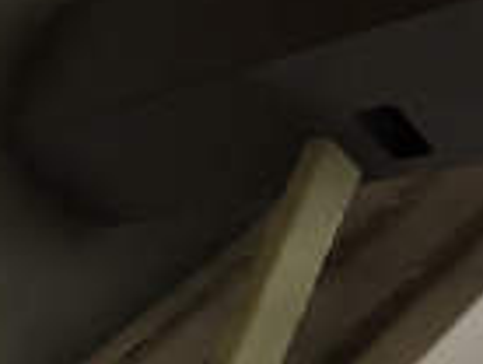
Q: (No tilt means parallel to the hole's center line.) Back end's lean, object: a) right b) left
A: b
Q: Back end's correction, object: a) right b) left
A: a
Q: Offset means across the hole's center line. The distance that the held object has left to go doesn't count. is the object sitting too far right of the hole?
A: no
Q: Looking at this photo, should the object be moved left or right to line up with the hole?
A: It should be moved right.
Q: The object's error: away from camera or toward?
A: Away from the camera.
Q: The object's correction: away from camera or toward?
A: Toward the camera.
